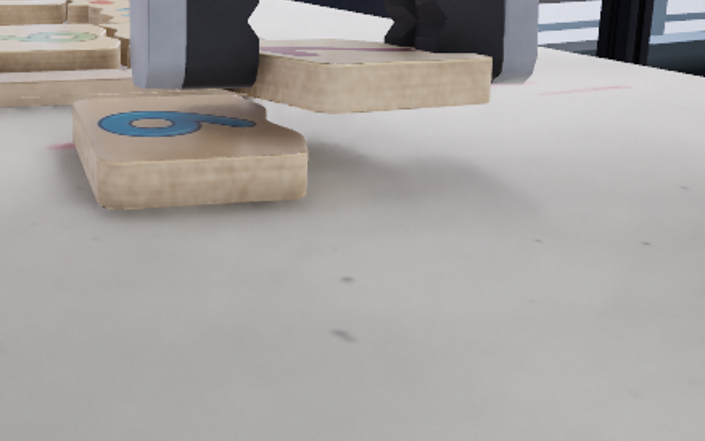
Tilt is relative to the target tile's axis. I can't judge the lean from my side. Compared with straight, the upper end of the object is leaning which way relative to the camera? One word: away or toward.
away
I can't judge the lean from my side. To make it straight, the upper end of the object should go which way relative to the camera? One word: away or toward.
toward
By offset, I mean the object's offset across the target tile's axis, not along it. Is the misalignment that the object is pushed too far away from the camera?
Yes
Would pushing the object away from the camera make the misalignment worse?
Yes
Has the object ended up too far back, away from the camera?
Yes
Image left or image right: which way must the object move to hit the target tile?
Image left
